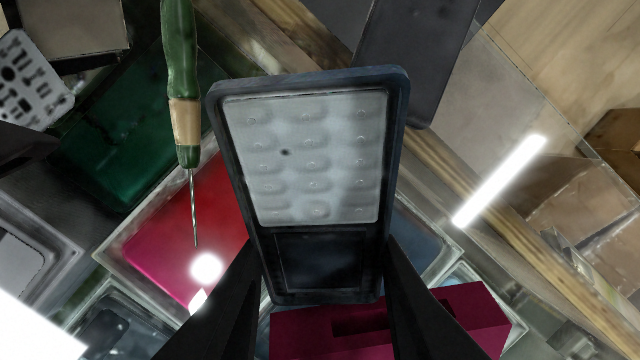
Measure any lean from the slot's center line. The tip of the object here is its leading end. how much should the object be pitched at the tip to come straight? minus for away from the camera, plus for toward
+11°
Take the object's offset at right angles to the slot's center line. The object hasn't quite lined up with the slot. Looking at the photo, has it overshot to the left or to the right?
It has overshot to the left.
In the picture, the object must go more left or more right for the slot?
More right
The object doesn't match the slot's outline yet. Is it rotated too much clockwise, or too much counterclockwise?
It's rotated too much clockwise.
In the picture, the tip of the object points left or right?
left
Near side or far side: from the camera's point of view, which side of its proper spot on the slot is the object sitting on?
Far side
